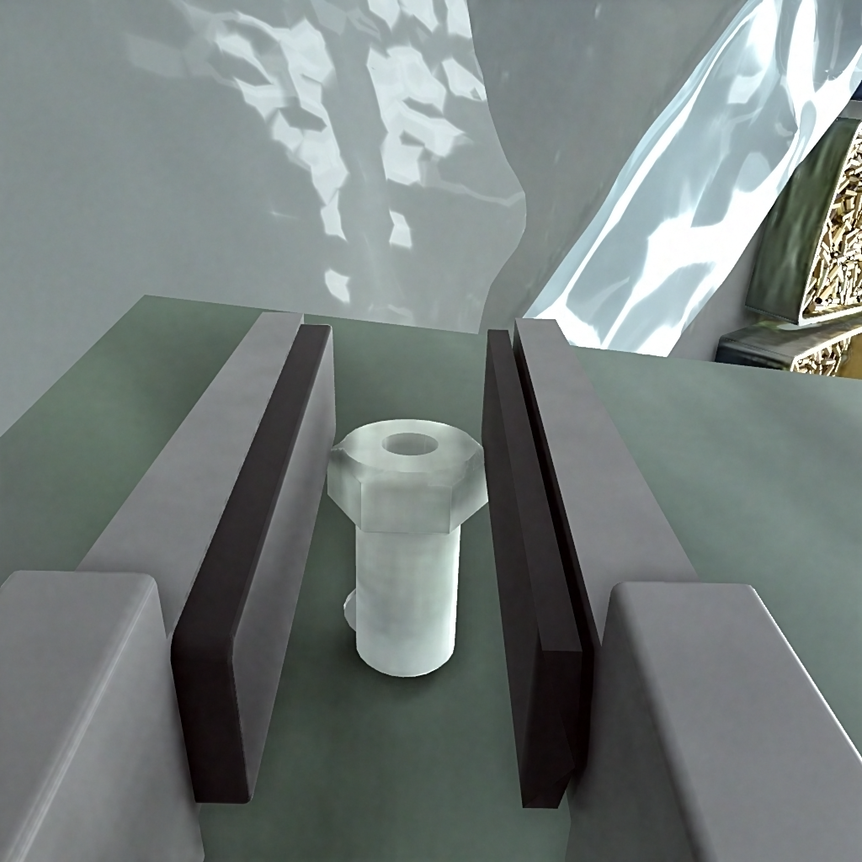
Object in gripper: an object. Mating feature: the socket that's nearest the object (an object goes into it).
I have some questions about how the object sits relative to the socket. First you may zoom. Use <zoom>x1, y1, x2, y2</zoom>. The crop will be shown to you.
<zoom>250, 300, 710, 760</zoom>
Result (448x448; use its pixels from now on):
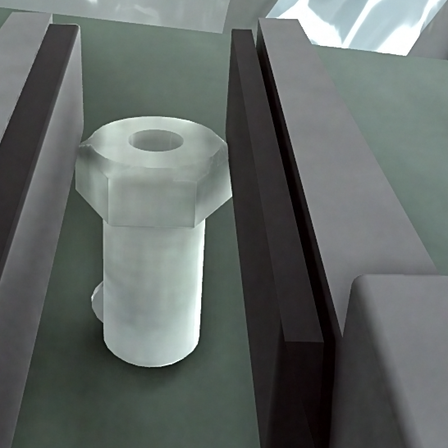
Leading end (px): (151, 338)
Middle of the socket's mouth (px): (136, 302)
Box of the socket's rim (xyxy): [91, 272, 181, 335]
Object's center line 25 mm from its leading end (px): (155, 140)
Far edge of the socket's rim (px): (141, 273)
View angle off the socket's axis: 47 degrees
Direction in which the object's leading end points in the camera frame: [-0.03, 0.92, 0.38]
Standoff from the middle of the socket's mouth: 2 mm
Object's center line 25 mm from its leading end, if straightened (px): (176, 156)
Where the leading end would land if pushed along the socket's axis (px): (149, 350)
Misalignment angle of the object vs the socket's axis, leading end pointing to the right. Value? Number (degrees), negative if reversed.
+5
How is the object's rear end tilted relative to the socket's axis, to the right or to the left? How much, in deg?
Left, 5 degrees
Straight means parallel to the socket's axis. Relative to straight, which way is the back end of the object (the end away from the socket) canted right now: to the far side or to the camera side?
Far side
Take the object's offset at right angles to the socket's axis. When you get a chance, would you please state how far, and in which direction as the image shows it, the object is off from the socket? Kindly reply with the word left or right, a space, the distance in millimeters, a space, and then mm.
right 2 mm
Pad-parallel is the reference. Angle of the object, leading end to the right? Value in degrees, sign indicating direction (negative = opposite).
0
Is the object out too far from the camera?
No
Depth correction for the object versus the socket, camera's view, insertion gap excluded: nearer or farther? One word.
farther
